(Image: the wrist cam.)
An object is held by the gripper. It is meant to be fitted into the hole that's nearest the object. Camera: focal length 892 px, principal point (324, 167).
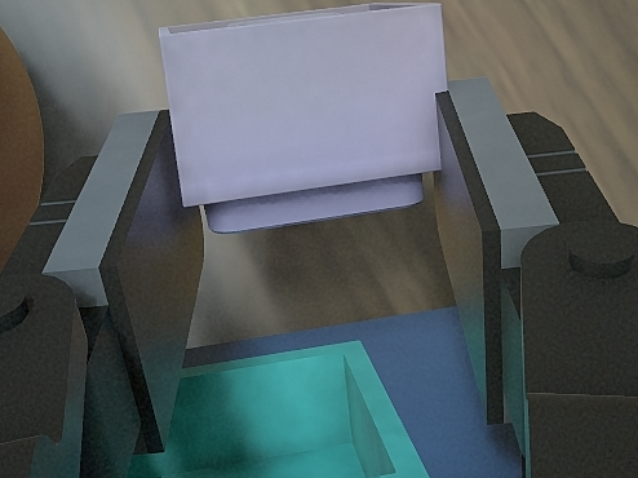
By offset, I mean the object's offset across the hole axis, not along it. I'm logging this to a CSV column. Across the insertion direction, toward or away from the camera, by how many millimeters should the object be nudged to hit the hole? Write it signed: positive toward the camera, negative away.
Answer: 13.9

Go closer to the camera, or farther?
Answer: Closer.

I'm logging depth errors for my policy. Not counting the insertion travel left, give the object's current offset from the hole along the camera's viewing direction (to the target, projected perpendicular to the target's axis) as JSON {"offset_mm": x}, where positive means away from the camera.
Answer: {"offset_mm": 13.9}

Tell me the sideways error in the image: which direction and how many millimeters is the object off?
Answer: Right, 12.2 mm
